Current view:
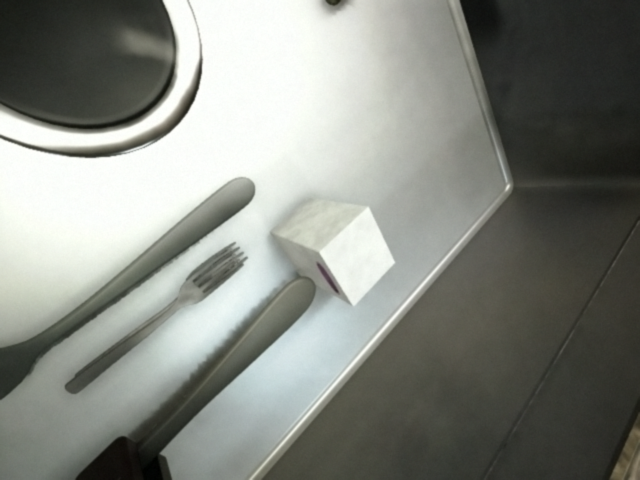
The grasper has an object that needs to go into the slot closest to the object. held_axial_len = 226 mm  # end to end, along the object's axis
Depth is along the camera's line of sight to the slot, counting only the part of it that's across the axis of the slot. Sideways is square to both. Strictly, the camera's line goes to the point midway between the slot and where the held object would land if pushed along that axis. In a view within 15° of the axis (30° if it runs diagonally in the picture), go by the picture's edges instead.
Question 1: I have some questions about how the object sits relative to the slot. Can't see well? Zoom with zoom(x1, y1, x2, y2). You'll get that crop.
zoom(170, 210, 380, 420)
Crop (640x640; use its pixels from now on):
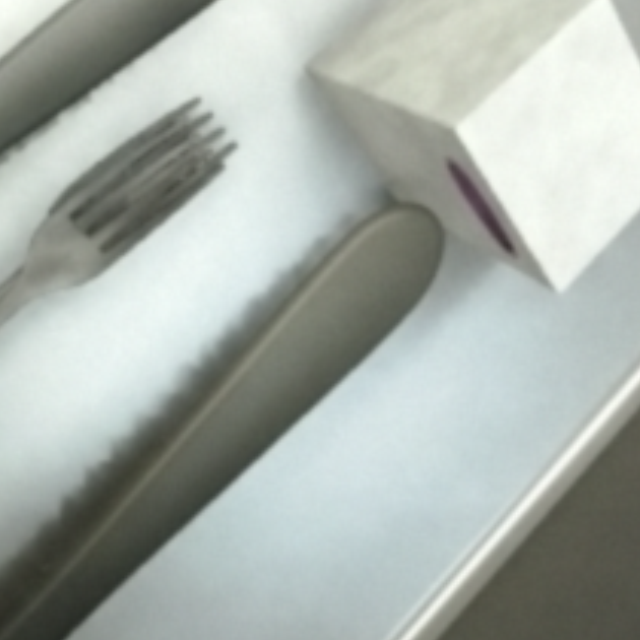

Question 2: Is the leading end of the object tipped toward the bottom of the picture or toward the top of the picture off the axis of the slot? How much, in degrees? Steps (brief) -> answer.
Leading end at (436, 215)
50 mm back along its center line: (206, 444)
If it were straight, that would be at (201, 440)
The difference has a component of 5.8 px toward the bottom of the picture
At about 6.63 px/mm, that's 5.8 / 6.63 = 0.9 mm
Its tail end leans asin(0.9 / 50) = 1° that way, so its leading end points toward the top of the picture
Answer: Up, 1 degree

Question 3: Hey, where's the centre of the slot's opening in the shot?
(481, 208)

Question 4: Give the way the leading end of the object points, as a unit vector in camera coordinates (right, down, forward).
[0.69, -0.65, 0.31]

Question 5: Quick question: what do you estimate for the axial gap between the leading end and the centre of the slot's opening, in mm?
6.6 mm
